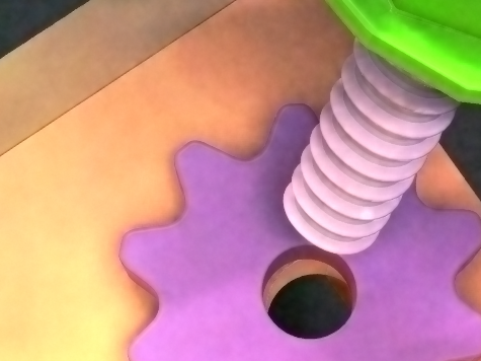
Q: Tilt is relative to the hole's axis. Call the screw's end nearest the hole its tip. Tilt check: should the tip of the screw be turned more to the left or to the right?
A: right
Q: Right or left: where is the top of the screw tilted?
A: right
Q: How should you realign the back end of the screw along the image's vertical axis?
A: Tilt it down
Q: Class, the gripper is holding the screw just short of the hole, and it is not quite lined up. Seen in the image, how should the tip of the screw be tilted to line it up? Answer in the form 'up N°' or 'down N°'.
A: up 16°
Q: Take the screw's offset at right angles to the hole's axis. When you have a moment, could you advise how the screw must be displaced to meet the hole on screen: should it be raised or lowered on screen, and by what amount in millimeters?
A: Lowered, 5.3 mm
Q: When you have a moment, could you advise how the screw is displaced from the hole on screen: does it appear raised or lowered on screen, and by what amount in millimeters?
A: Raised, 5.3 mm
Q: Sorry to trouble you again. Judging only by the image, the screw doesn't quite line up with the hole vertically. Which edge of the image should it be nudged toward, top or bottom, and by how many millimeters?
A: Bottom, 5.3 mm
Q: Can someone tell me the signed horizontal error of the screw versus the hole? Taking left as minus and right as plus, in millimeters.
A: +0.8 mm
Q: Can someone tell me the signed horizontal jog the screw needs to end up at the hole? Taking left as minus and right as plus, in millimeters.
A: -0.8 mm
